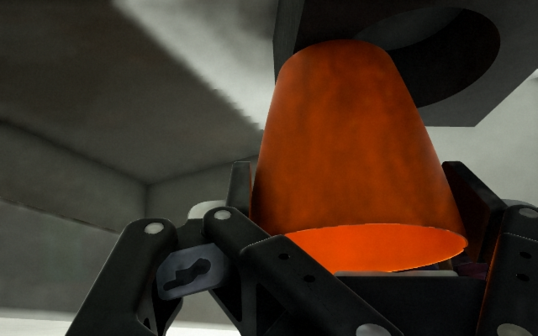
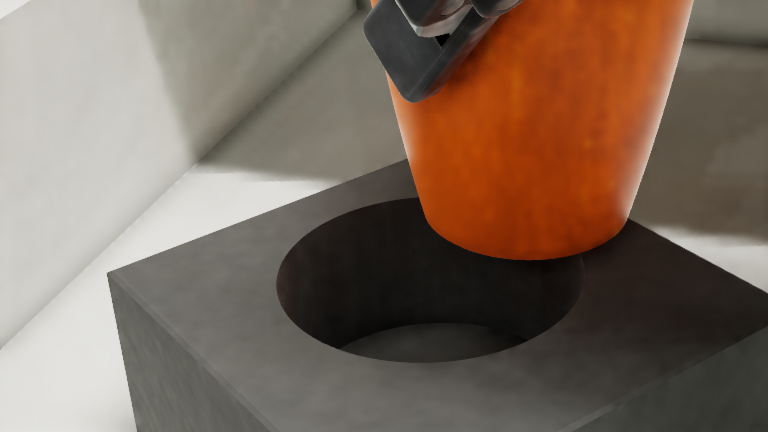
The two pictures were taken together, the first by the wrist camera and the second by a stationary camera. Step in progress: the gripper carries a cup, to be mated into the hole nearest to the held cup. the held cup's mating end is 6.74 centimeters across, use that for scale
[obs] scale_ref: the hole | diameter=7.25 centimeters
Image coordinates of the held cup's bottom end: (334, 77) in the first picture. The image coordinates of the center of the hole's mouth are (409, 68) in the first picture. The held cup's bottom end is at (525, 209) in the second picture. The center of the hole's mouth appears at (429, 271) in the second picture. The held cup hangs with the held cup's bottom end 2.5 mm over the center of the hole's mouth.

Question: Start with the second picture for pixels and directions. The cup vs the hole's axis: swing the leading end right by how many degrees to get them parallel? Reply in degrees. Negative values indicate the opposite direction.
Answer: 2
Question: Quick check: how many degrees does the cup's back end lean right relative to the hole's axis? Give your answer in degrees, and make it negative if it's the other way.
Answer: 2
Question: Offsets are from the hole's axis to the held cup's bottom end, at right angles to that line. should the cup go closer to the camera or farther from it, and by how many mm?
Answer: closer to the camera, 23.6 mm
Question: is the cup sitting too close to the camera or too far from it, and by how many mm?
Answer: too far from the camera, 23.6 mm
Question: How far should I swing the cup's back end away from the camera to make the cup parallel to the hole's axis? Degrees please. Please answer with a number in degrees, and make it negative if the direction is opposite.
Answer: 0
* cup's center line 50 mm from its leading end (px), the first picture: (344, 181)
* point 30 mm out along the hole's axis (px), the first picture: (422, 127)
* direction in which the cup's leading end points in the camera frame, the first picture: [-0.01, -0.91, 0.42]
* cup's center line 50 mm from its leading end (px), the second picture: (529, 20)
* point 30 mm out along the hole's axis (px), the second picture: (424, 158)
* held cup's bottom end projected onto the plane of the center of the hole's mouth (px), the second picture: (525, 218)
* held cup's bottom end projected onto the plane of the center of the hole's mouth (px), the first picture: (334, 72)
